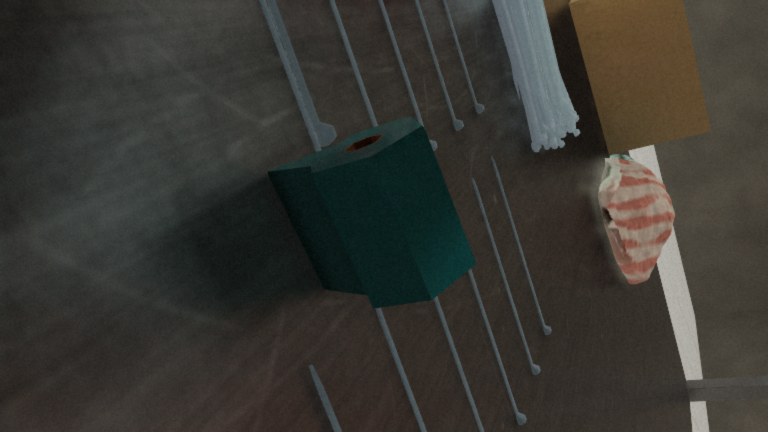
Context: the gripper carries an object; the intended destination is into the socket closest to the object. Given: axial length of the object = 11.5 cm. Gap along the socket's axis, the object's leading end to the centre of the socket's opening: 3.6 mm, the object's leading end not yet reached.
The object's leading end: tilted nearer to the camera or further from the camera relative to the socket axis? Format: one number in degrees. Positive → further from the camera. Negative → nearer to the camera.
2
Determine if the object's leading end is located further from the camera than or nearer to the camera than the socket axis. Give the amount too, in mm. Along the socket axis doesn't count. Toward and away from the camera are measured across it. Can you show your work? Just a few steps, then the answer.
Leading end at (329, 144), socket at (363, 143)
Gap along the axis ≈ 3.6 mm
Pushed straight in, it lands at (335, 158)
Its miss has a component of 2.7 px nearer to the camera
Scale that way ≈ 0.88 px/mm
Offset = 2.7 / 0.88 = 3.1 mm
Answer: nearer, 3.1 mm
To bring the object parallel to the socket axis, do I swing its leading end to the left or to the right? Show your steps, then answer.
Leading end at (329, 144)
20 mm back along its center line: (298, 61)
If it were straight, that would be at (293, 63)
The difference has a component of 5.9 px to the right
At about 4.49 px/mm, that's 5.9 / 4.49 = 1.3 mm
Its rear end leans asin(1.3 / 20) = 4° that way, so its leading end points to the left
Answer: right
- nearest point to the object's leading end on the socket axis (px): (357, 129)
